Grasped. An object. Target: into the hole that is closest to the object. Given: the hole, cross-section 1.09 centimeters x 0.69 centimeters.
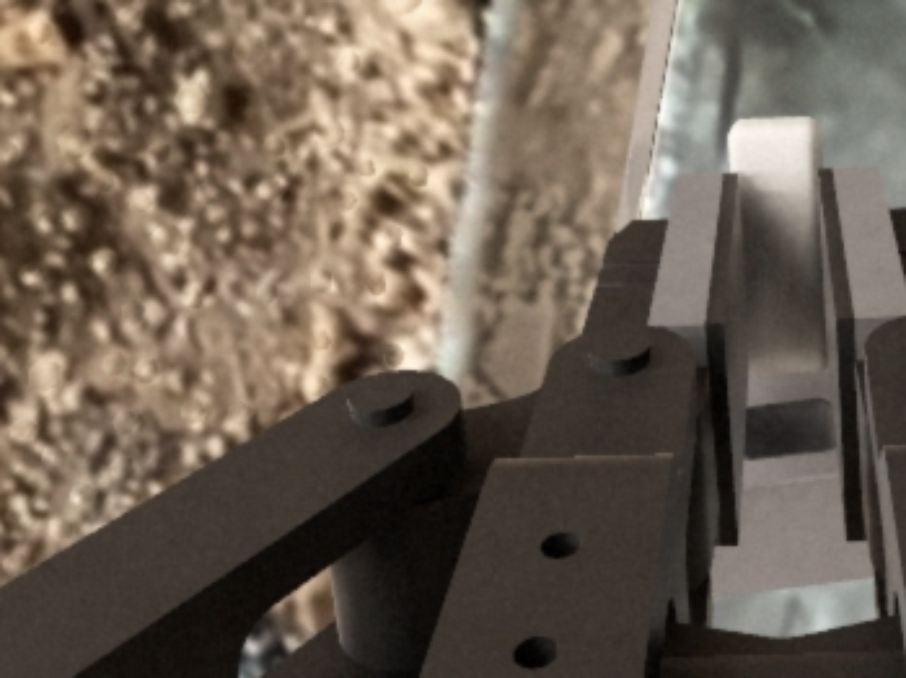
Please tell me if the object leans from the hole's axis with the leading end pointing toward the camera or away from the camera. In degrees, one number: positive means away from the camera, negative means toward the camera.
-27
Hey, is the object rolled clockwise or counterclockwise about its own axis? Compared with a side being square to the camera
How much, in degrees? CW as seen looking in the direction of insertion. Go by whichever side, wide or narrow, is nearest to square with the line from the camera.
7 deg clockwise
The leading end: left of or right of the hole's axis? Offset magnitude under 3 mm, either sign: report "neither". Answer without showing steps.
neither
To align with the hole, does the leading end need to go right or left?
left
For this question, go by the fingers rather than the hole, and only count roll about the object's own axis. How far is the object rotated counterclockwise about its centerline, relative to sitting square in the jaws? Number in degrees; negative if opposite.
-6
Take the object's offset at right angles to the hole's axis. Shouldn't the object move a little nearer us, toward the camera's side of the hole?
Yes
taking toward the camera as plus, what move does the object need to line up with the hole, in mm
+2.4 mm
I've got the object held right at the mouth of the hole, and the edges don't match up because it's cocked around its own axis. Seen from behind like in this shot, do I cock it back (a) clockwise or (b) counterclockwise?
b
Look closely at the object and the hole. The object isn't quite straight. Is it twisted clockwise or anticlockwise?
clockwise
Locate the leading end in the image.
(787, 366)
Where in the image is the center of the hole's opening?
(785, 428)
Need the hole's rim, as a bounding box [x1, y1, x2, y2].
[734, 399, 837, 459]
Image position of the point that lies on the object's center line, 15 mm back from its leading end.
(780, 235)
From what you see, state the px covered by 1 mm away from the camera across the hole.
7.2
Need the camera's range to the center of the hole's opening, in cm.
17.1 cm
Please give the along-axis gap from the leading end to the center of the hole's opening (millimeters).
7.6
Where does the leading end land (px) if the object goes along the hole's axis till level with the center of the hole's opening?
(789, 411)
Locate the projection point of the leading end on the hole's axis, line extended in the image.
(782, 383)
